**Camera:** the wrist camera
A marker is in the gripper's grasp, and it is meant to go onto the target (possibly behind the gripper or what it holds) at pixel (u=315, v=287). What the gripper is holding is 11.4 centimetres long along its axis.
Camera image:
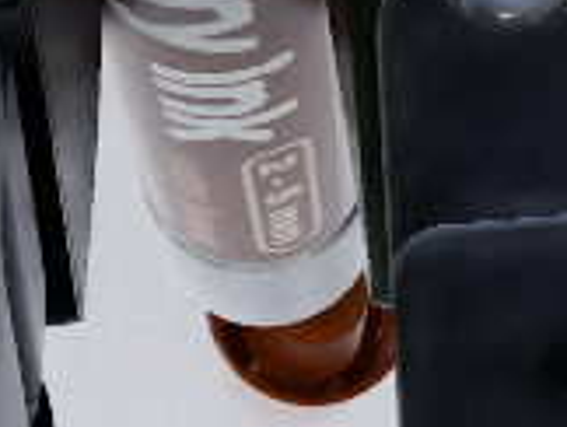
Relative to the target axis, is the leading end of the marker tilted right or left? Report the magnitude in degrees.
right, 7°
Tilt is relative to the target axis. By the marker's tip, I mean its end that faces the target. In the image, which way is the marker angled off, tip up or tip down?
Tip down
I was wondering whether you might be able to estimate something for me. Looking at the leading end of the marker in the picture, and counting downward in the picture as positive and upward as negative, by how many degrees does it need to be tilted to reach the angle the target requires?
-3°
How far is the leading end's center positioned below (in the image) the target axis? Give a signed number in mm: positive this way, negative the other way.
-5
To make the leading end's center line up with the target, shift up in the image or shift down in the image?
down
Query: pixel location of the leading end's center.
(266, 223)
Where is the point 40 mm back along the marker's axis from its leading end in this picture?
(233, 49)
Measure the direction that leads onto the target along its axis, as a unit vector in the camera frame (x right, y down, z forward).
[-0.01, 0.32, 0.95]
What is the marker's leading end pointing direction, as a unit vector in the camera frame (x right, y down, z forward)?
[0.11, 0.38, 0.92]
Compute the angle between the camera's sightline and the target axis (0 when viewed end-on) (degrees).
13°
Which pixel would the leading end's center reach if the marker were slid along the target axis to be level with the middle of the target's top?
(265, 227)
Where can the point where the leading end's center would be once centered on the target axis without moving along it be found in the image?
(316, 282)
